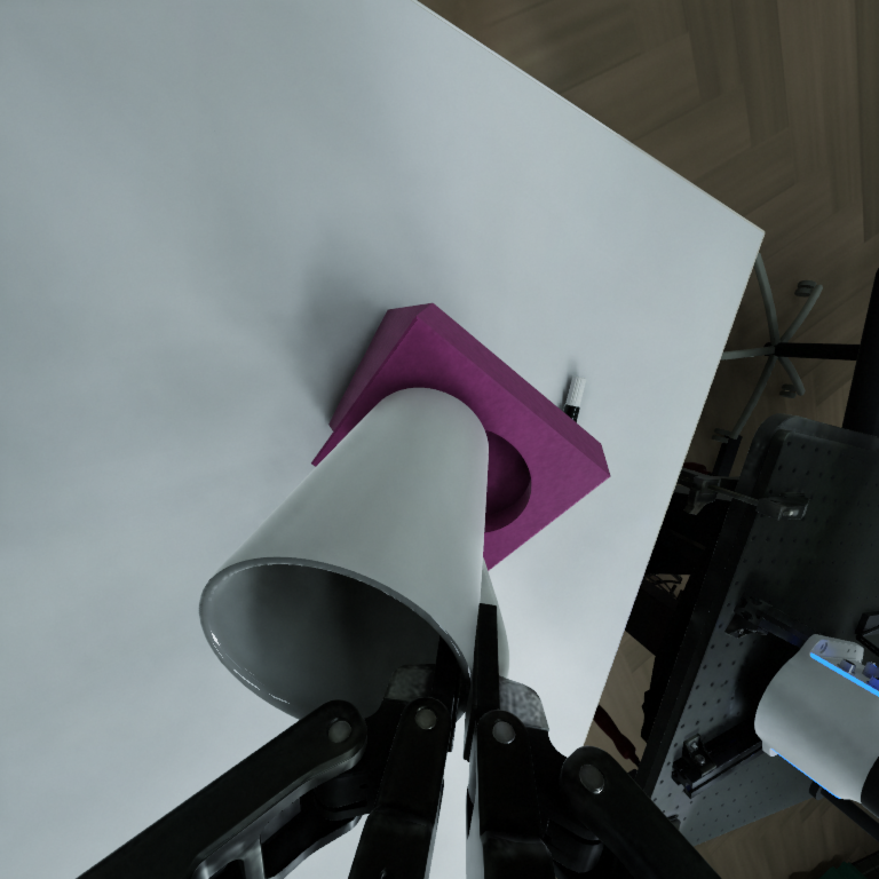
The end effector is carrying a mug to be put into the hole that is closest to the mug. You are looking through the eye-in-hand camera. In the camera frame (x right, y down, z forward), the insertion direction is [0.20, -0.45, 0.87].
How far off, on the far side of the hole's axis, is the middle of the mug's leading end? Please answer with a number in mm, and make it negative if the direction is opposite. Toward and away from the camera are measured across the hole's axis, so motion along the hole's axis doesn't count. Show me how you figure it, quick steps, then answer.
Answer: Leading end at [425, 445], hole at [466, 483]
Gap along the axis ≈ 4.5 mm
Pushed straight in, it lands at [427, 442]
Its miss has a component of 24.8 px closer to the camera
Scale that way ≈ 1.48 px/mm
Offset = 24.8 / 1.48 = 16.8 mm
Final answer: -16.8

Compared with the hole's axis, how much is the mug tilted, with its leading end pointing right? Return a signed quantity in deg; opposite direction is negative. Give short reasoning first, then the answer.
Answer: Leading end at [425, 445]
50 mm back along its center line: [401, 501]
If it were straight, that would be at [400, 497]
The difference has a component of 2.1 px right
At about 2.21 px/mm, that's 2.1 / 2.21 = 1.0 mm
Its tail end leans asin(1.0 / 50) = 1° that way, so its leading end points left
Final answer: -1

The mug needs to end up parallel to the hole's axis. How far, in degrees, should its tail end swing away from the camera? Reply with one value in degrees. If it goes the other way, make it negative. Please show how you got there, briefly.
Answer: If it were straight, the mug would be seen about 31° from end-on
It's seen about 33° from end-on
Its tail end leans 33 - 31 = 2° farther from the camera, so its leading end points closer to the camera
Final answer: -2

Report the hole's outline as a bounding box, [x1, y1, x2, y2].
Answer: [406, 426, 531, 533]

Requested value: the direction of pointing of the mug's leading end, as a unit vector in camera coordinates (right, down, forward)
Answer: [0.20, -0.49, 0.85]

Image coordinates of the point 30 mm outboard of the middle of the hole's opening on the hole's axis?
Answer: [458, 514]

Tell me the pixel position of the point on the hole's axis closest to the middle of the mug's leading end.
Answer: [465, 487]
